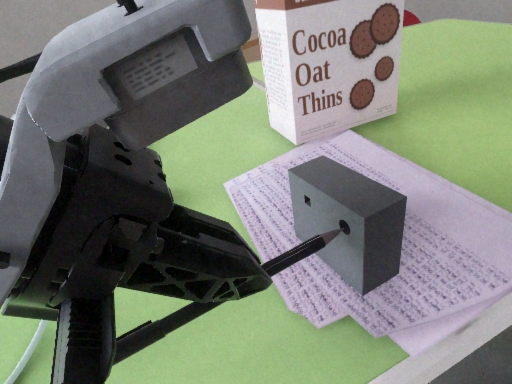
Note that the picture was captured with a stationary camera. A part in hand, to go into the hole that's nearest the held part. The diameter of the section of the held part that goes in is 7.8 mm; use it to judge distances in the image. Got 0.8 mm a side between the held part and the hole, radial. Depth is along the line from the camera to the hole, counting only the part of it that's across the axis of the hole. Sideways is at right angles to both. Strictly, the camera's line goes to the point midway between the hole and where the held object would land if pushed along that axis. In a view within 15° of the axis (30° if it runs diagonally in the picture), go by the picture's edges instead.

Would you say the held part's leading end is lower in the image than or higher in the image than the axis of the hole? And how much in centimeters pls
Lower, 0.04 cm
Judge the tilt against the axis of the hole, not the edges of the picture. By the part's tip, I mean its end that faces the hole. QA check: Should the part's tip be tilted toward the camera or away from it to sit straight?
The tip should be tilted 3° away from the camera.
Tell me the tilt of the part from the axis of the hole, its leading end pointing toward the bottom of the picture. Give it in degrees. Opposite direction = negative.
-1
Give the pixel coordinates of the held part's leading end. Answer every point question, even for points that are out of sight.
(343, 228)
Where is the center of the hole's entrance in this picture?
(344, 227)
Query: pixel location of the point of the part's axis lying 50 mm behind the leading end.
(268, 269)
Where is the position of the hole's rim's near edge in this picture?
(348, 225)
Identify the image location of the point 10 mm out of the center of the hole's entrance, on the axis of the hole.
(330, 234)
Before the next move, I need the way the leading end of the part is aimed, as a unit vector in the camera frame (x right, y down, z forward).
[0.87, -0.40, 0.29]
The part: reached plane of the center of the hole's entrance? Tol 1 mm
Yes
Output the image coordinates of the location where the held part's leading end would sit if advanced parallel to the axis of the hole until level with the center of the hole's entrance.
(344, 227)
